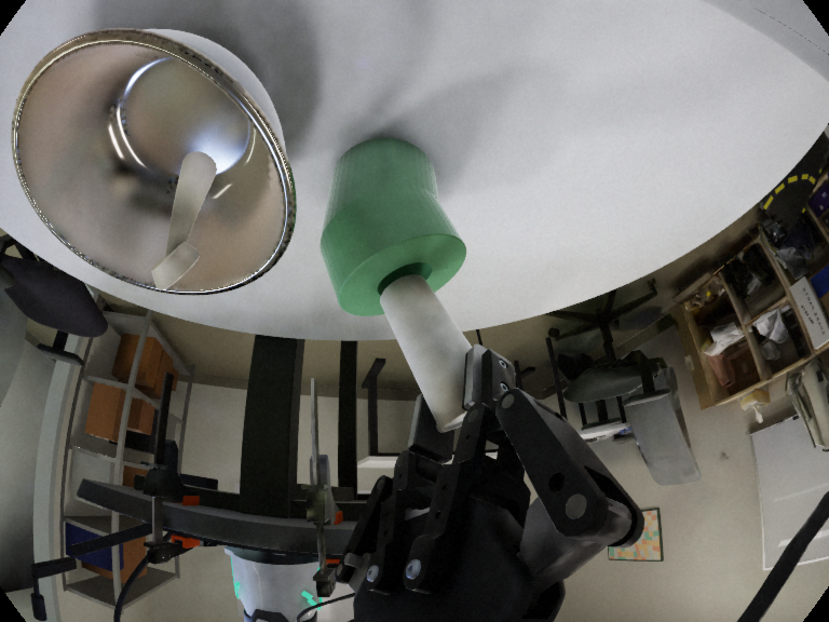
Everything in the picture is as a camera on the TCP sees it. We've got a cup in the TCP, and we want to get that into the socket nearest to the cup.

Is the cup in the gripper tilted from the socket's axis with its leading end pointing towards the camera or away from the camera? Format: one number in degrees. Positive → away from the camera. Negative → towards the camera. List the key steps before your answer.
If it were straight, the cup would be seen about 66° from end-on
It's seen about 58° from end-on
Its tail end leans 66 - 58 = 8° towards the camera, so its leading end points away from the camera
Answer: 8
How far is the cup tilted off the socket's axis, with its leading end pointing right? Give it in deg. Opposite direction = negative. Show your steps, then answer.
Leading end at (402, 291)
50 mm back along its center line: (445, 366)
If it were straight, that would be at (440, 372)
The difference has a component of 6.9 px right
At about 1.97 px/mm, that's 6.9 / 1.97 = 3.5 mm
Its tail end leans asin(3.5 / 50) = 4° that way, so its leading end points left
Answer: -4
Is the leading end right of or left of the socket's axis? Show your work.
Leading end at (402, 291), socket at (405, 280)
Gap along the axis ≈ 6.2 mm
Pushed straight in, it lands at (398, 282)
Its miss has a component of 6.7 px left
Scale that way ≈ 1.76 px/mm
Offset = 6.7 / 1.76 = 3.8 mm
Answer: left
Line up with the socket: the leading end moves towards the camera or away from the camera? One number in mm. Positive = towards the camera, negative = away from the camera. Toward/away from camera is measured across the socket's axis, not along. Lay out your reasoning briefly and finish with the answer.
Leading end at (402, 291), socket at (405, 280)
Gap along the axis ≈ 6.2 mm
Pushed straight in, it lands at (398, 282)
Its miss has a component of 0.6 px towards the camera
Scale that way ≈ 0.76 px/mm
Offset = 0.6 / 0.76 = 0.8 mm
Answer: -0.8
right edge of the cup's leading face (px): (425, 279)
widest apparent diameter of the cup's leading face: 51 px
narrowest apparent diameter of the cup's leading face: 27 px
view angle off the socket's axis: 64°
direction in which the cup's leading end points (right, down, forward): [-0.44, -0.77, 0.47]
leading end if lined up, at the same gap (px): (409, 289)
